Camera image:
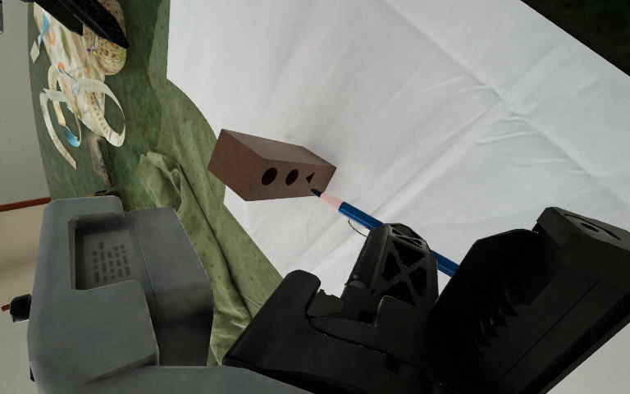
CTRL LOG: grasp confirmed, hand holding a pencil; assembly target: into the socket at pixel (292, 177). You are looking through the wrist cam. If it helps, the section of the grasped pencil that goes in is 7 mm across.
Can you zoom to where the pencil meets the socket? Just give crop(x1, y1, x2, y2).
crop(260, 140, 360, 240)
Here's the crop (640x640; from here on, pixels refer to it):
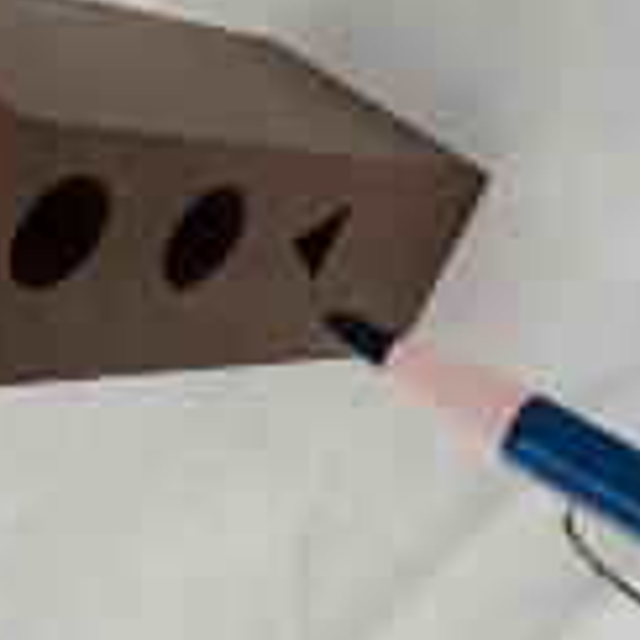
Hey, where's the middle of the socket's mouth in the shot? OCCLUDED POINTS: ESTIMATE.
(205, 237)
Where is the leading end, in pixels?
(325, 316)
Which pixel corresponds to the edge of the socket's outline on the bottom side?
(171, 286)
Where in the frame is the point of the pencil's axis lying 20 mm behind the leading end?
(507, 420)
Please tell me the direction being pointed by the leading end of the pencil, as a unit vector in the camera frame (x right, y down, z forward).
[-0.80, -0.46, 0.38]
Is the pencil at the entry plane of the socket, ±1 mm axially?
No
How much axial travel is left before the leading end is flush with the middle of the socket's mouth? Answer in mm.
10 mm
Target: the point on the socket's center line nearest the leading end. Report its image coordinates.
(290, 297)
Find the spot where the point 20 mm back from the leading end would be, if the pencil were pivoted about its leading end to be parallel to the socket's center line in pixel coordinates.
(494, 436)
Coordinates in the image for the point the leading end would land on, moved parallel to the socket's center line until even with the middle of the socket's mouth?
(243, 259)
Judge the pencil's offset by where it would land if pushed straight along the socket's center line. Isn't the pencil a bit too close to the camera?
No
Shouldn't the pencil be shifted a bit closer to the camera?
Yes
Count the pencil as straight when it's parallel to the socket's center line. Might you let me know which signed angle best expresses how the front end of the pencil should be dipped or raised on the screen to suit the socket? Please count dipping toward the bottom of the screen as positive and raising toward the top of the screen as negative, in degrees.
-5°
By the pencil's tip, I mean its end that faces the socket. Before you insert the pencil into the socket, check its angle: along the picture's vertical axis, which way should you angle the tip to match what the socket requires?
Up
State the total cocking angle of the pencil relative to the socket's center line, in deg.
5°
